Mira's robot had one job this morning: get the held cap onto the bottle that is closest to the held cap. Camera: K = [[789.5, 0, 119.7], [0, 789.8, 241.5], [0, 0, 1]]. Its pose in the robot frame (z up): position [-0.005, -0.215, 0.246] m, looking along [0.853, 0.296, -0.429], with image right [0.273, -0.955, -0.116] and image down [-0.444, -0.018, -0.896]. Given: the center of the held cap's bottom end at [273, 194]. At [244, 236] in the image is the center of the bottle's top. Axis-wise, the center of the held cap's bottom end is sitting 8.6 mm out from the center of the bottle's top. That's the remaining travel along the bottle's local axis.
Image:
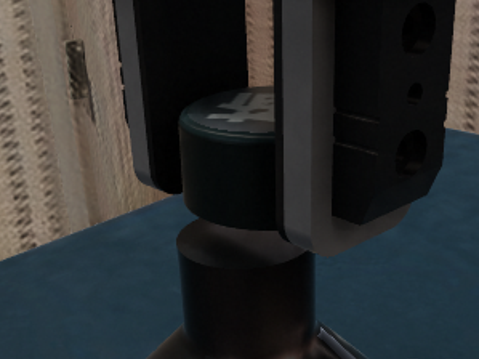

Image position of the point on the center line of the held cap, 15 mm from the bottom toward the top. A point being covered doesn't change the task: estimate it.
[271, 106]

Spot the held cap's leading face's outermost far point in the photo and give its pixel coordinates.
[270, 164]

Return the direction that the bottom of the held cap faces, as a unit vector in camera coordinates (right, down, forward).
[0.09, 0.90, 0.42]

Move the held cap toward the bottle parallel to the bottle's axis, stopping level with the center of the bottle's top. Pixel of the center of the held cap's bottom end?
[274, 241]

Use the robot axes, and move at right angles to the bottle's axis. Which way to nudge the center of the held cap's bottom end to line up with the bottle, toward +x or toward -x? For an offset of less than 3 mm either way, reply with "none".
none

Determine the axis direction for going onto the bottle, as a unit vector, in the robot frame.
[0.00, 0.00, -1.00]

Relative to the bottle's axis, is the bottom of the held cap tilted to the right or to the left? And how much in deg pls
Left, 1 deg

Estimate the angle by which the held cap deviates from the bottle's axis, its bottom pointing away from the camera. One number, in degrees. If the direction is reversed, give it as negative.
-1

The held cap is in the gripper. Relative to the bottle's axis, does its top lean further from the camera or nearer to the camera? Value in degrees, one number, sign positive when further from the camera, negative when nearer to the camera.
1

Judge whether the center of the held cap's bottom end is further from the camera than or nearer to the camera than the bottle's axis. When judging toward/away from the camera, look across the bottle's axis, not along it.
Nearer

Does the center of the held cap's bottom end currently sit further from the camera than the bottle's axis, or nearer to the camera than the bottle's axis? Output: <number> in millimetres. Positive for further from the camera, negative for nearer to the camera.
-2.4

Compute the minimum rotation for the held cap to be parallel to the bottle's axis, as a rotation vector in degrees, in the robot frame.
[-1, -1, 0]

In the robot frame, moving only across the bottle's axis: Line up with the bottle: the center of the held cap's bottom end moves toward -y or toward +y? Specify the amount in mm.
+y, 5.4 mm
